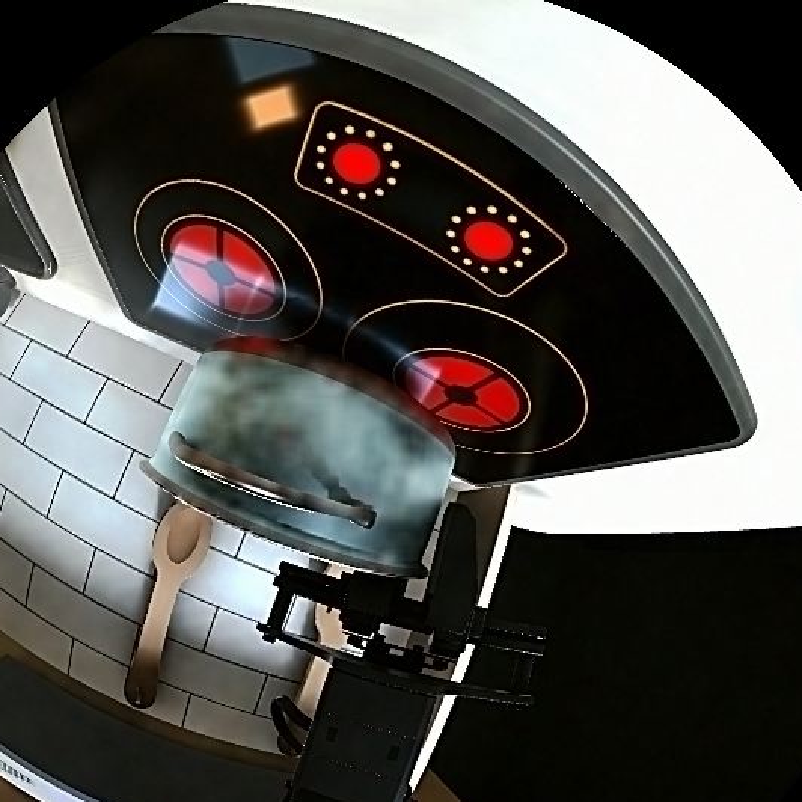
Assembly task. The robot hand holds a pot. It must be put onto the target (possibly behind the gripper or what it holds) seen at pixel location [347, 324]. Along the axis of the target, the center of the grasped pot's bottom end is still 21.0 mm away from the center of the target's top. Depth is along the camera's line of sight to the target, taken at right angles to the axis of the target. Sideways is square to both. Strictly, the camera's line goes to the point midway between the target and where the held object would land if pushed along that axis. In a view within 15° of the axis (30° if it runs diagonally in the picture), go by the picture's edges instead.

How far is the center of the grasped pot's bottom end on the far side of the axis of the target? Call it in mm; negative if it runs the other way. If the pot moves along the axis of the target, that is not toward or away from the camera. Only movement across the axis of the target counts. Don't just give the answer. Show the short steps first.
Leading end at (332, 397), target at (347, 324)
Gap along the axis ≈ 21.0 mm
Pushed straight on, it lands at (351, 358)
Its miss has a component of 27.9 px further from the camera
Scale that way ≈ 1.3 px/mm
Offset = 27.9 / 1.3 = 21.5 mm
Answer: 21.5

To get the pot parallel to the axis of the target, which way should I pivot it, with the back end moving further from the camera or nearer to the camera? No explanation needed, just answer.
Nearer

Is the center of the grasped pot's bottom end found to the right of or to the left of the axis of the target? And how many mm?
8.0 mm right
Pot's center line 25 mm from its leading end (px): (309, 453)
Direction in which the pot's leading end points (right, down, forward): [0.36, -0.93, 0.08]
